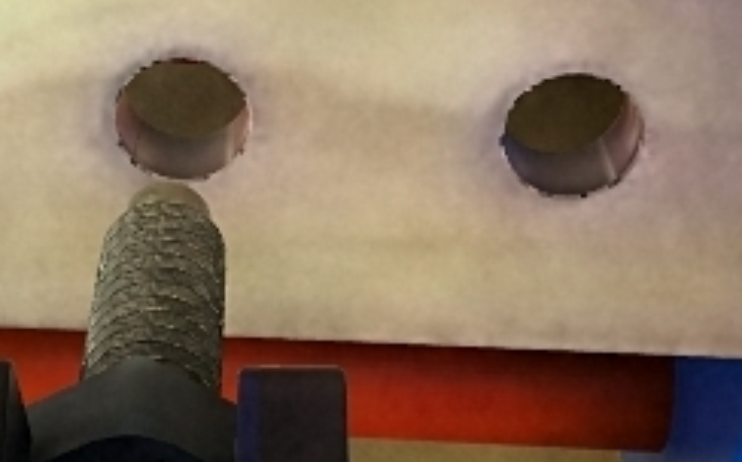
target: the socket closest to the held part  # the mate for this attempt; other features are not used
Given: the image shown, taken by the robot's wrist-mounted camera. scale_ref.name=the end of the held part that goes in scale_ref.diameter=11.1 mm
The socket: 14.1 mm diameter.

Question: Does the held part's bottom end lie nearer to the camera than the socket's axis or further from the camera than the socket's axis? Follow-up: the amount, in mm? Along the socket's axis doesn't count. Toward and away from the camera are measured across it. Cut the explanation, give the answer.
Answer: 0 mm
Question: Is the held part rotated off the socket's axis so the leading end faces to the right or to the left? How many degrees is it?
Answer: 1° left
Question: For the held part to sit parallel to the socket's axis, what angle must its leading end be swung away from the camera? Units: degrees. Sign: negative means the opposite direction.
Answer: -2
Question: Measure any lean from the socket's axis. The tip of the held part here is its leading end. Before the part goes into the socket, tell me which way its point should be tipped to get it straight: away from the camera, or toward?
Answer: Toward
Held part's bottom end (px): [167, 218]
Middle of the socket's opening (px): [182, 121]
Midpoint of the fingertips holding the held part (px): [131, 428]
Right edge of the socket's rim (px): [249, 129]
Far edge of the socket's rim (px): [174, 180]
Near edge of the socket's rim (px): [189, 59]
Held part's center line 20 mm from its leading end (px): [157, 324]
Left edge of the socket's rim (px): [115, 112]
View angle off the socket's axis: 26°
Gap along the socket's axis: 22 mm
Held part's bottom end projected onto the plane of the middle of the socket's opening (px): [180, 117]
